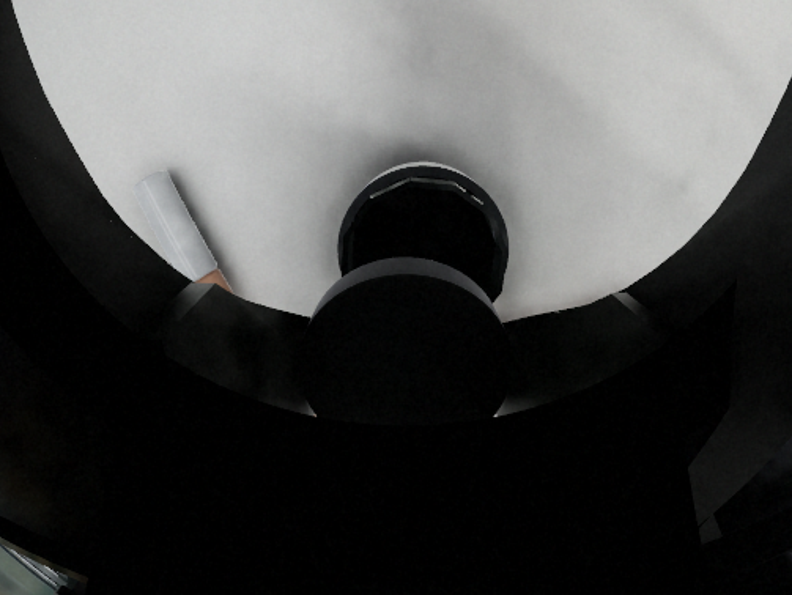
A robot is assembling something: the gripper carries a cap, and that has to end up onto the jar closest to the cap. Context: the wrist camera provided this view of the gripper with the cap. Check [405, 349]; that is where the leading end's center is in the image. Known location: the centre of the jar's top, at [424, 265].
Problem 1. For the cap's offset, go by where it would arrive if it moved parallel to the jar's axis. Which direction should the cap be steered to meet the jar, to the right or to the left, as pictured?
It should be steered to the right.

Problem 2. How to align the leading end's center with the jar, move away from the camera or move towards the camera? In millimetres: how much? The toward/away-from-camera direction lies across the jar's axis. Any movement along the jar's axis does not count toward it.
19 mm towards

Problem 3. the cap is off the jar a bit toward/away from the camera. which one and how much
away, 19 mm

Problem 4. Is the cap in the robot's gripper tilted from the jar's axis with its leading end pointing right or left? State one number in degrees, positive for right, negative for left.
-1

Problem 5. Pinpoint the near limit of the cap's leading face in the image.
[404, 256]

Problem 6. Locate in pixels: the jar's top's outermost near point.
[424, 180]

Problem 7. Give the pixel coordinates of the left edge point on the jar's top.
[340, 265]

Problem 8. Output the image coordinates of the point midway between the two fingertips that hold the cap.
[405, 317]

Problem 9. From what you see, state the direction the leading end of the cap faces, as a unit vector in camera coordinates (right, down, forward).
[-0.02, -0.23, 0.97]

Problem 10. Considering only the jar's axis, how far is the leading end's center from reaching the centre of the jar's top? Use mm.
8 mm

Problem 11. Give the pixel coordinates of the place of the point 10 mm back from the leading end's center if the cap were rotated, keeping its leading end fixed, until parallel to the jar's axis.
[404, 370]

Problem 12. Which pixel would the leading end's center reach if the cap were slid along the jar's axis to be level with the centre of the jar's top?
[405, 335]
